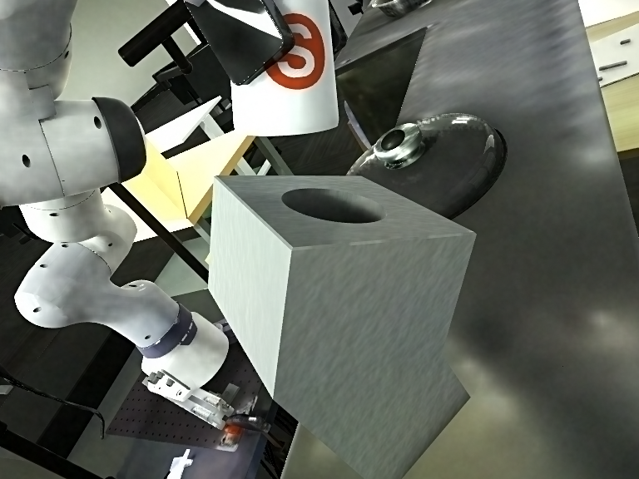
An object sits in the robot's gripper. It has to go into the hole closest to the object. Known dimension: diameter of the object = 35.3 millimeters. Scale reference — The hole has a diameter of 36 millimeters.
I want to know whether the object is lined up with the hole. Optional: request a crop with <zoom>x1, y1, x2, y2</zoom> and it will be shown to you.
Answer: <zoom>50, 0, 410, 360</zoom>
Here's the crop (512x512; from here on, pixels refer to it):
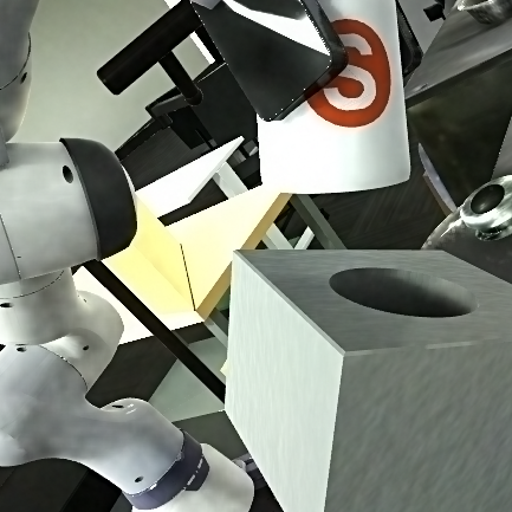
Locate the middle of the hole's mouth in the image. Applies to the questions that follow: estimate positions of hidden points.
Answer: (404, 290)
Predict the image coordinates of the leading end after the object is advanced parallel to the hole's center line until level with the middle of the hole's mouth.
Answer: (327, 268)
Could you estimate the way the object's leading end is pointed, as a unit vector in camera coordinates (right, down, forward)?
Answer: [0.05, 0.93, 0.37]
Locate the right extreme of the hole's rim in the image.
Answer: (478, 300)
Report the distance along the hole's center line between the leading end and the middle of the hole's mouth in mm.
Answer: 21.2 mm
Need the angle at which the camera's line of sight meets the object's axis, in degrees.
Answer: 82.8
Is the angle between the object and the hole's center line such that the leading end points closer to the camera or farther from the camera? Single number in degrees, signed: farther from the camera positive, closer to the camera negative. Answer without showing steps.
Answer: -0.2
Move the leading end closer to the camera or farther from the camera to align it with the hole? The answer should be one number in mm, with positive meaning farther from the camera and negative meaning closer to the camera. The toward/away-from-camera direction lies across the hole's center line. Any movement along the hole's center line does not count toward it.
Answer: -9.7
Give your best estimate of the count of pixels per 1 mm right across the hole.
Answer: 4.2
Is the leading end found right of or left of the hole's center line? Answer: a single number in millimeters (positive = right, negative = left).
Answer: -19.3
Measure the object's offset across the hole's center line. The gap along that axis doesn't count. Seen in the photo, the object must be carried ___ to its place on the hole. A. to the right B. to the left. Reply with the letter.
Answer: A
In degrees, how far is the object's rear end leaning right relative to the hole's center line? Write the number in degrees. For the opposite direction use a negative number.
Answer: -11.0
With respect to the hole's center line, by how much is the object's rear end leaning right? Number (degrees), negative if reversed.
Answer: -11.0
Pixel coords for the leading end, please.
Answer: (337, 183)
